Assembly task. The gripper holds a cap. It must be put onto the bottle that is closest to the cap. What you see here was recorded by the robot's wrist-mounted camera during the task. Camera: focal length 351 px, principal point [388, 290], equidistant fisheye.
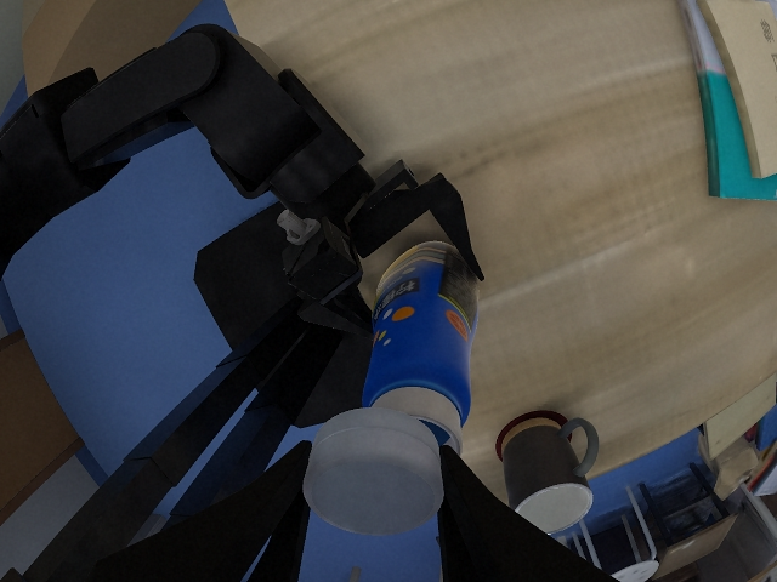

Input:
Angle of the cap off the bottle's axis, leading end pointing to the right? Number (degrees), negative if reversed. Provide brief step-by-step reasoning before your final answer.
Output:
Leading end at [375, 454]
20 mm back along its center line: [372, 502]
If it were straight, that would be at [364, 501]
The difference has a component of 7.8 px to the right
At about 3.54 px/mm, that's 7.8 / 3.54 = 2.2 mm
Its back end leans asin(2.2 / 20) = 6° that way, so its leading end points to the left
=> -6
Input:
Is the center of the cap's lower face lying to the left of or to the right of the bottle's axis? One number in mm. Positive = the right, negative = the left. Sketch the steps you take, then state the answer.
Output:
Leading end at [375, 454], bottle at [410, 452]
Gap along the axis ≈ 5.3 mm
Pushed straight on, it lands at [378, 444]
Its miss has a component of 33.1 px to the left
Scale that way ≈ 2.96 px/mm
Offset = 33.1 / 2.96 = 11.2 mm
=> -11.2
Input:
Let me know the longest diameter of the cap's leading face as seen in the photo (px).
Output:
126
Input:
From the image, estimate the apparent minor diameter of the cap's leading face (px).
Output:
86
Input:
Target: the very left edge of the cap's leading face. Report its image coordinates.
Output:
[313, 446]
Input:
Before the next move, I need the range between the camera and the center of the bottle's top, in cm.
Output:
12.3 cm
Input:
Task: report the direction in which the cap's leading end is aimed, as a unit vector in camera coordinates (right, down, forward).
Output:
[0.02, -0.31, 0.95]
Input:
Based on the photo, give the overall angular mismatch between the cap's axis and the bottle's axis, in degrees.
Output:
6
